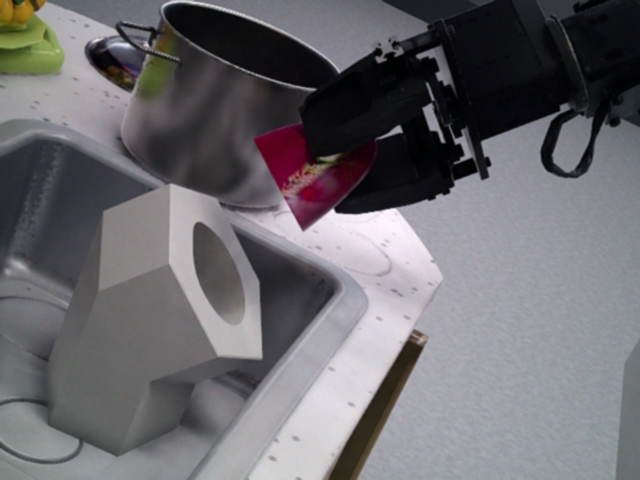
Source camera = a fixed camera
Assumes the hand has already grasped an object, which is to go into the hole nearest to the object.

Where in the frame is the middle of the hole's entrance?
(218, 273)

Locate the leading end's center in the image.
(278, 185)

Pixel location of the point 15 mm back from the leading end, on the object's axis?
(310, 168)

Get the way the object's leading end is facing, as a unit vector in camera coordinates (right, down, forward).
[-0.88, 0.47, 0.00]

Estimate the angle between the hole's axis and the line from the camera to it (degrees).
68

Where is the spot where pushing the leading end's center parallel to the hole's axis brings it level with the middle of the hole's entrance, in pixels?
(204, 215)

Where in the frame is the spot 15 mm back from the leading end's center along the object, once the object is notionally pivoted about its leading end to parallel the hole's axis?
(310, 172)

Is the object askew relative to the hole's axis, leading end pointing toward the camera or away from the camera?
toward

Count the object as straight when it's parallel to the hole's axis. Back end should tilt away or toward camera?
toward

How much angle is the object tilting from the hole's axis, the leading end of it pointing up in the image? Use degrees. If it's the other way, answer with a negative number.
-7

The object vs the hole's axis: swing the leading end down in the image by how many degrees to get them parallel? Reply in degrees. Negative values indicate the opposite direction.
-7

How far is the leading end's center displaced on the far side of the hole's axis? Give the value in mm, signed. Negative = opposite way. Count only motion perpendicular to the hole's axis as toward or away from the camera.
9.2

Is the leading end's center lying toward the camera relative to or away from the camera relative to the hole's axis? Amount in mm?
9.2 mm away
